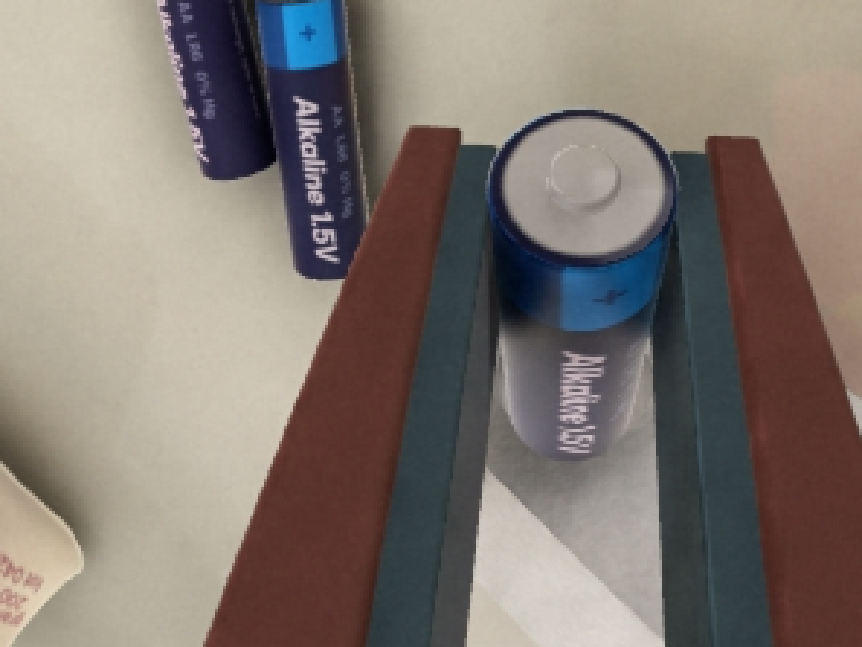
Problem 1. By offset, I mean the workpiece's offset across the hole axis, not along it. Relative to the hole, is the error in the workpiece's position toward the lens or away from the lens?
Toward the lens
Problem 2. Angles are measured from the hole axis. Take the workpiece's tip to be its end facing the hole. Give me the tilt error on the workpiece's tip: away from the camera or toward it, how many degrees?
Away from the camera, 9°
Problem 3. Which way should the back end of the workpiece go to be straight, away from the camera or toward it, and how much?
Away from the camera, 9 degrees.
